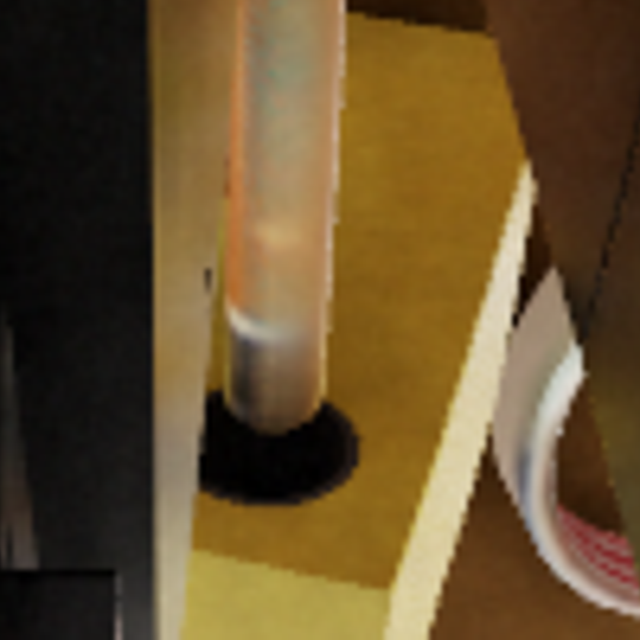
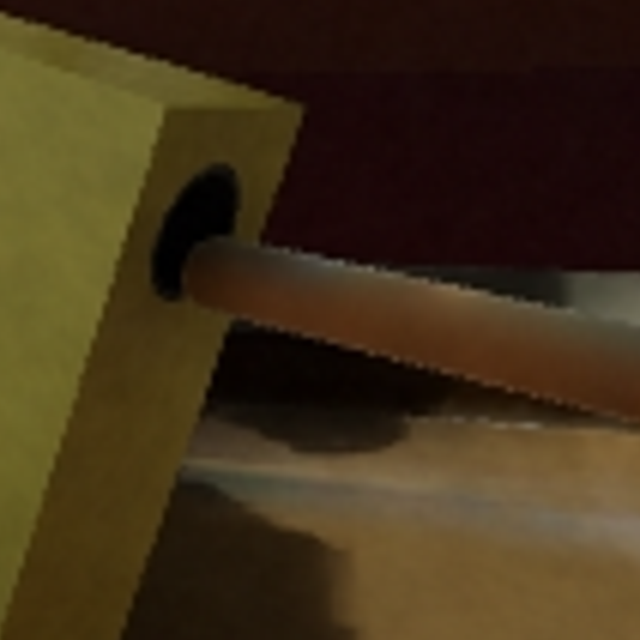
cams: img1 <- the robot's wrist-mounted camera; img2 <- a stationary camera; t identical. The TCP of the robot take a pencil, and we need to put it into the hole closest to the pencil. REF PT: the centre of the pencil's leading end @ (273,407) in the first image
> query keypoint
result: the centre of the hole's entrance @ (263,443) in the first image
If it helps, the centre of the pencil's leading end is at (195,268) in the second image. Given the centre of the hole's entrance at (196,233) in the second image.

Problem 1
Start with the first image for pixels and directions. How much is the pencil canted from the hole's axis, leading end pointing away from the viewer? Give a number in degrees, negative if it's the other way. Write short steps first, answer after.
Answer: If it were straight, the pencil would be seen about 48° from end-on
It's seen about 39° from end-on
Its tail end leans 48 - 39 = 9° toward the viewer, so its leading end points away from the viewer
Final answer: 9
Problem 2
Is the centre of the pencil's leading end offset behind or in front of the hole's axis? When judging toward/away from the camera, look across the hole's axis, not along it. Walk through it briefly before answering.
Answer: The first image: leading end at (273,407), hole at (263,443)
The second image: leading end at (195,268), hole at (196,233)
Let g be the gap along the axis, d the offset away from the first image's camera, and s the offset to the right in the first image
s ≈ 0.4 mm
In the first image it looks 3.1 mm out along the axis: 0.73 g + 0.68 d = 3.1
In the second image it looks 3.3 mm across the axis (down is positive): 0.91 d + 0.42 s = 3.3
Solving: g = 1.0 mm, d = 3.4 mm
Final answer: behind
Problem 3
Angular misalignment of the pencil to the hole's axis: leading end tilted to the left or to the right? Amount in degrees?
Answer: right, 3 deg
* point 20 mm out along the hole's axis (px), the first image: (286,249)
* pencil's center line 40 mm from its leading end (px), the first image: (286,32)
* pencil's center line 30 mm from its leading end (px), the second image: (530,349)
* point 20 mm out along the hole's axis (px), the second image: (394,313)
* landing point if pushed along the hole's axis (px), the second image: (187,265)
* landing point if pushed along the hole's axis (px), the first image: (272,415)
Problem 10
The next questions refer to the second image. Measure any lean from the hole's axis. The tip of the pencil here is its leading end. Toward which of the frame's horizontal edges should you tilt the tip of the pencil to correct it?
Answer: Toward the top edge
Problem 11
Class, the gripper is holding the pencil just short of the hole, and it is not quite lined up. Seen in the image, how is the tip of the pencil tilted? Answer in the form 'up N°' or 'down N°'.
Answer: down 9°
